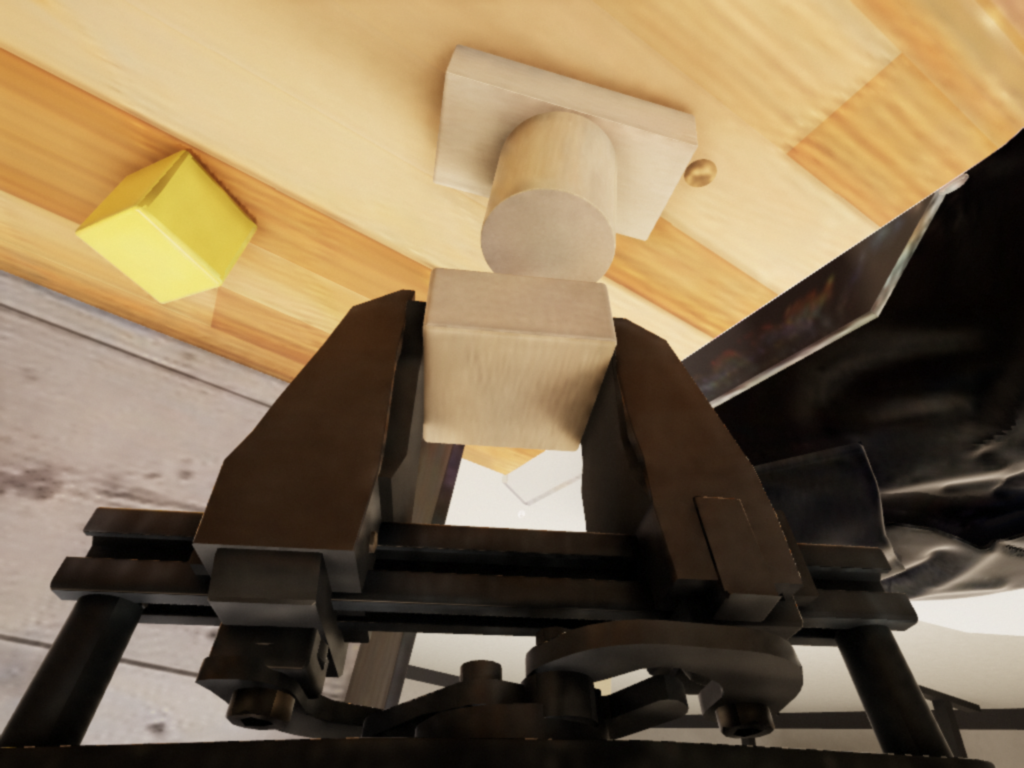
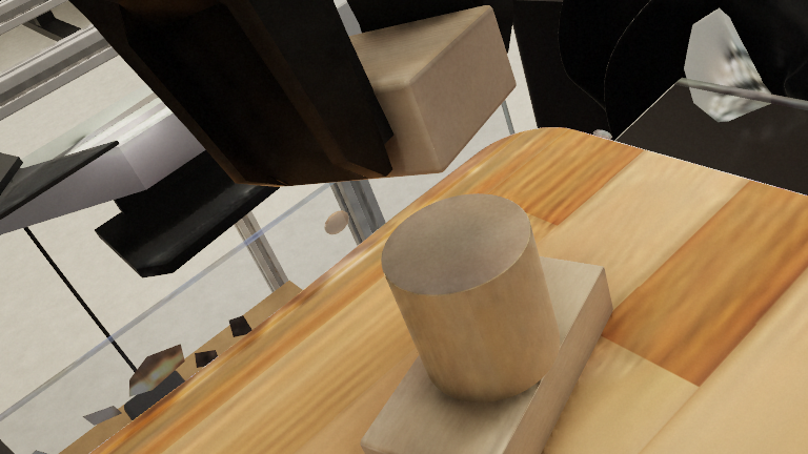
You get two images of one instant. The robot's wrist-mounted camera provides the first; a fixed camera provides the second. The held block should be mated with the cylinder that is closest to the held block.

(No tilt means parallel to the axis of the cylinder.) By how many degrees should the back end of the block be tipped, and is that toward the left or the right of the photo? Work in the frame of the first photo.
7°, toward the left.

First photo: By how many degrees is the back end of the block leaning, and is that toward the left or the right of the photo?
7°, toward the right.

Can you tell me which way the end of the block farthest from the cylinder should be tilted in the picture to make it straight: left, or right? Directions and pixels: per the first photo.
Left

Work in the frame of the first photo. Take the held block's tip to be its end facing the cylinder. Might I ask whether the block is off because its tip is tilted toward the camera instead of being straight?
No

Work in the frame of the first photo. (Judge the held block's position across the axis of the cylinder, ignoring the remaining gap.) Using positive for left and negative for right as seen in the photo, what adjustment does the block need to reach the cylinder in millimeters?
-5 mm

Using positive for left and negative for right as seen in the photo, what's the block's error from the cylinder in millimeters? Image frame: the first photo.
+5 mm

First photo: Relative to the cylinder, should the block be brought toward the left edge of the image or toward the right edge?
It should be brought toward the right edge.
